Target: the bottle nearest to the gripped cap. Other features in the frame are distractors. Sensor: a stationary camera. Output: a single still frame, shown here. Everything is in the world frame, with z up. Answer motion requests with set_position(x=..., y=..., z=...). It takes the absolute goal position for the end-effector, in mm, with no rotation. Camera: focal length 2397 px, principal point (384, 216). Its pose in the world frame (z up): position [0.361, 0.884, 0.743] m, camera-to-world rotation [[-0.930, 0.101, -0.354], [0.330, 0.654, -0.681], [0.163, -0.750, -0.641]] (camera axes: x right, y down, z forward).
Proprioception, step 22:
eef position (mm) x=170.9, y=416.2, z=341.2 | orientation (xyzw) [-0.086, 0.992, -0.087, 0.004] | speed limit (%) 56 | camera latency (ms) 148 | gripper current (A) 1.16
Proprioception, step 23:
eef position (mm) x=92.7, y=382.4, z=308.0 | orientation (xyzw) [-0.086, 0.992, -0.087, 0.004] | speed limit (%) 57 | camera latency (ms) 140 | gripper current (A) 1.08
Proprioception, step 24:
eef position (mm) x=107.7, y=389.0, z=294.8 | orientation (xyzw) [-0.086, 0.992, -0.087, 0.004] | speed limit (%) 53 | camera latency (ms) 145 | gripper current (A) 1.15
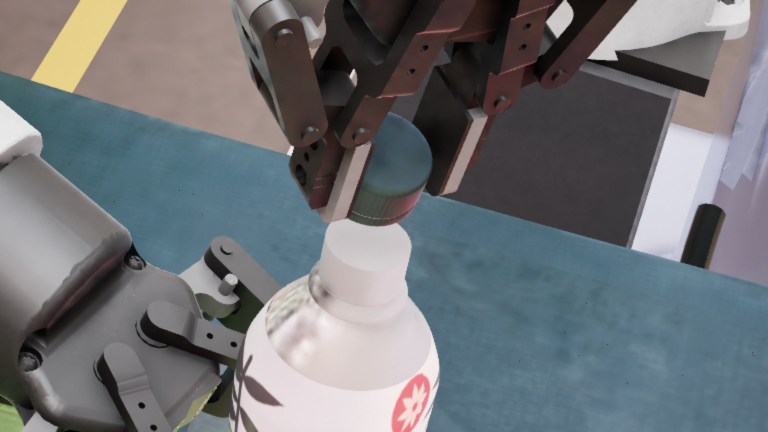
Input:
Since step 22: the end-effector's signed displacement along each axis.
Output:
x=-63.2, y=-27.2, z=-46.4
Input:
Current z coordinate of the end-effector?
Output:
294.8 mm
